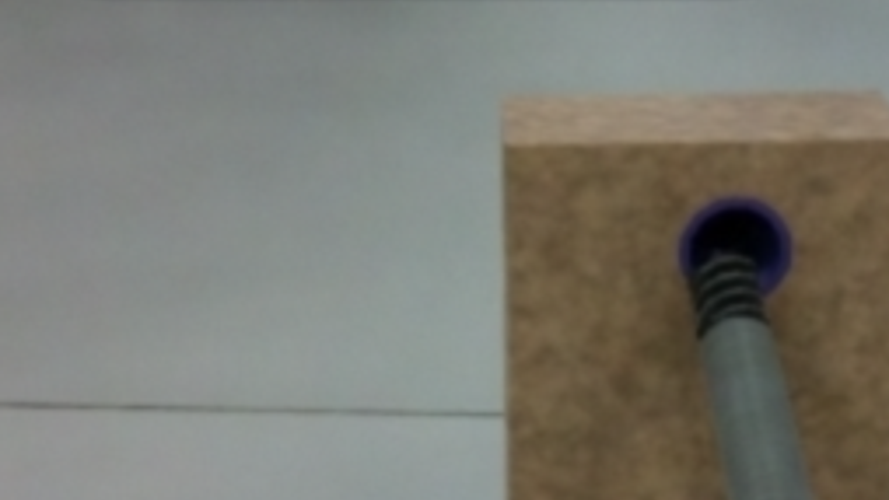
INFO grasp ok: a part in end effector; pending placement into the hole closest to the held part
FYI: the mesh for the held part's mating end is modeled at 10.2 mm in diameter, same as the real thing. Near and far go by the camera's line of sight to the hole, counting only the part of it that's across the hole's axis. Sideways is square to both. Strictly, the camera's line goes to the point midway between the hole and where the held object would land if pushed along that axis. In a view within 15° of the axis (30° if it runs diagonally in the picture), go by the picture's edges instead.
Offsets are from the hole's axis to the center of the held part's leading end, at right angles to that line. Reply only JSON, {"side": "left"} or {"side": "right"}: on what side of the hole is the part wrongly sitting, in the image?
{"side": "left"}

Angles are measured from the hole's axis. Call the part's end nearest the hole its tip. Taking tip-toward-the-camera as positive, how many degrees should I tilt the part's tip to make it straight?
-22 degrees
